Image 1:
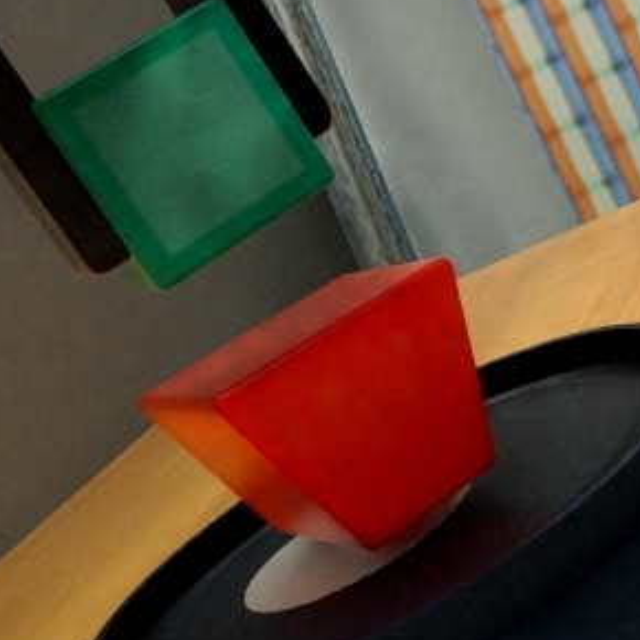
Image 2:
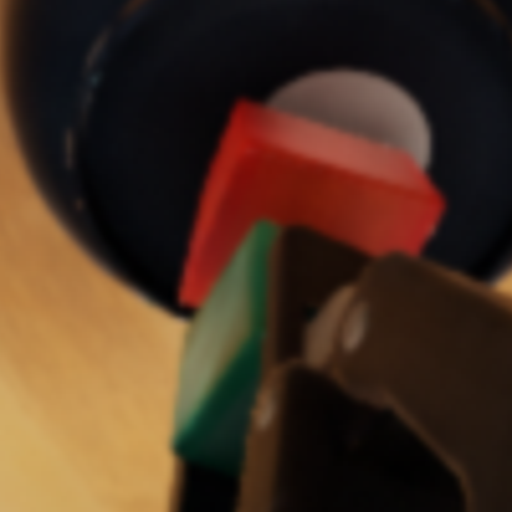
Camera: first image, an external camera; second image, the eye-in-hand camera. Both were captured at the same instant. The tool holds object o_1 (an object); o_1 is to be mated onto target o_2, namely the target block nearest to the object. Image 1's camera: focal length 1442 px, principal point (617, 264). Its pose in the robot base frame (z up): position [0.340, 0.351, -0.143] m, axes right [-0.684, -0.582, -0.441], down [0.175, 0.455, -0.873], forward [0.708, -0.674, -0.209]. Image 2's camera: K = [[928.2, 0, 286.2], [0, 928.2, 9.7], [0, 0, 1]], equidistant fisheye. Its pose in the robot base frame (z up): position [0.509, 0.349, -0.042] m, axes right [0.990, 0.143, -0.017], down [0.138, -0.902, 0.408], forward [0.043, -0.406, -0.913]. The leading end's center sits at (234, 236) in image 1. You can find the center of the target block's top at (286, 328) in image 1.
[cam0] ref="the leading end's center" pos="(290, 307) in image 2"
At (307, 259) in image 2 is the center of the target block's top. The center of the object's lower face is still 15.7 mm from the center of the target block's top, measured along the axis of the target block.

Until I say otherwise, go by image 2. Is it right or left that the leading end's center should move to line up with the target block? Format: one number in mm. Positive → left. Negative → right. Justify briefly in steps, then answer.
Leading end at (290, 307), target block at (307, 259)
Gap along the axis ≈ 15.7 mm
Pushed straight on, it lands at (291, 249)
Its miss has a component of 15.8 px left
Scale that way ≈ 5.48 px/mm
Offset = 15.8 / 5.48 = 2.9 mm
Answer: -2.9

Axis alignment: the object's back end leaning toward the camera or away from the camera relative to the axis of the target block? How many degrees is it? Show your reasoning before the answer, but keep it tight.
Leading end at (290, 307)
10 mm back along its center line: (291, 345)
If it were straight, that would be at (289, 348)
The difference has a component of 3.3 px toward the camera
At about 4.35 px/mm, that's 3.3 / 4.35 = 0.8 mm
Its back end leans asin(0.8 / 10) = 5° that way, so its leading end points away from the camera
Answer: 5° toward

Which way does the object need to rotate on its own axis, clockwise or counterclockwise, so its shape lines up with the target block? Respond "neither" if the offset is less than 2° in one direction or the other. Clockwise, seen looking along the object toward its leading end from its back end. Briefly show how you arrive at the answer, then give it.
Across its leading end, its midline runs from (217, 276) to (359, 335)
Matched to the target block, that would run from (213, 285) to (365, 326)
So it's rolled about 9° clockwise
Answer: Counterclockwise
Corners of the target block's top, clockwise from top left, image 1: (132, 399), (345, 271), (449, 252), (211, 400)
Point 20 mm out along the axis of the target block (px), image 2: (307, 334)
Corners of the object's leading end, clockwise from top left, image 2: (258, 212), (404, 276), (318, 388), (180, 333)
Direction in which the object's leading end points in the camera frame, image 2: [-0.02, -0.34, 0.94]
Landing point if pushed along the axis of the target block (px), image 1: (288, 331)
